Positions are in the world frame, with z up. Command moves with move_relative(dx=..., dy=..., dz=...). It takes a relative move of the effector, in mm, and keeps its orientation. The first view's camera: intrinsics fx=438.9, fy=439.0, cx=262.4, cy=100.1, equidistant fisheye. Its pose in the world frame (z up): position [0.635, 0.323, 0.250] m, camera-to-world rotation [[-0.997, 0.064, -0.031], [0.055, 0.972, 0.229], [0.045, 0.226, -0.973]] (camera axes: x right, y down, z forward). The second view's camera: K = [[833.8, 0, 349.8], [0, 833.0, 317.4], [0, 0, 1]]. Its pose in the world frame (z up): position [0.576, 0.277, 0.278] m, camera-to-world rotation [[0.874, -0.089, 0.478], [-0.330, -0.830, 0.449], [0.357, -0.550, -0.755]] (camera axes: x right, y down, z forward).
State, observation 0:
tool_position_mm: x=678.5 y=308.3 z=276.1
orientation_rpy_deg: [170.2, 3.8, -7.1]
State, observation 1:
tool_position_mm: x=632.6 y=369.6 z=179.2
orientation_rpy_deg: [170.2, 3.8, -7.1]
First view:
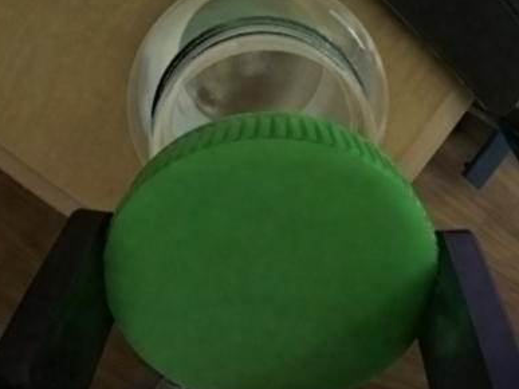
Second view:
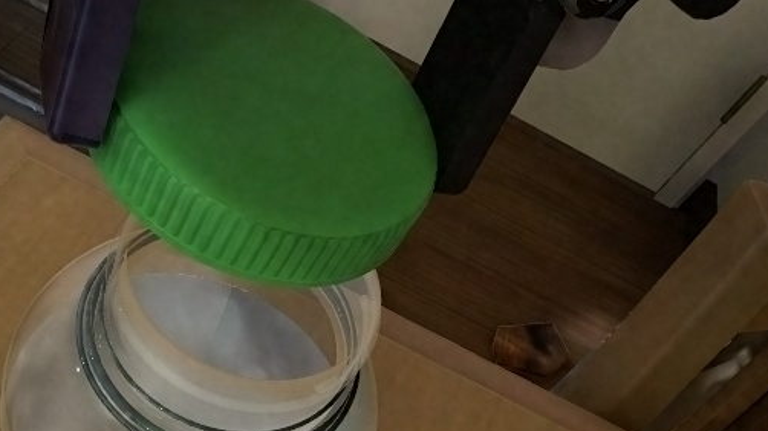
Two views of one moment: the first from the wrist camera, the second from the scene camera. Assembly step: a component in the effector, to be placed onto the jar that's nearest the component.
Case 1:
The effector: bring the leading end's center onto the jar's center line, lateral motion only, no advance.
move_relative(dx=-0.8, dy=-15.9, dz=0.0)
